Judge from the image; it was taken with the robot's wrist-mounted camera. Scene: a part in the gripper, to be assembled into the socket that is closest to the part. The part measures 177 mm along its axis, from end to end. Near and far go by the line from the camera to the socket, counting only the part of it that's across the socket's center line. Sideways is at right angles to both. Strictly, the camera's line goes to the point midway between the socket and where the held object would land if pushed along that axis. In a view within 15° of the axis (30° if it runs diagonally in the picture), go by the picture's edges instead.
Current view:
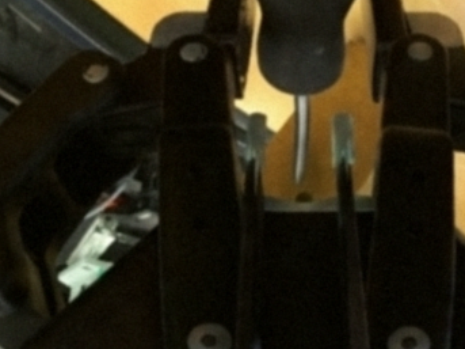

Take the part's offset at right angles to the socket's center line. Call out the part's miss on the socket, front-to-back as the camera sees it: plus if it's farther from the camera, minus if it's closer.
+5.6 mm
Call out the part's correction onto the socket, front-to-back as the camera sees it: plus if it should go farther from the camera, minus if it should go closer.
-5.6 mm
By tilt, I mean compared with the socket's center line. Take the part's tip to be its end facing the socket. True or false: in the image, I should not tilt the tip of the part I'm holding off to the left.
True
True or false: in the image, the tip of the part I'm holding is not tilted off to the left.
False
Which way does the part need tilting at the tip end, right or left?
Right
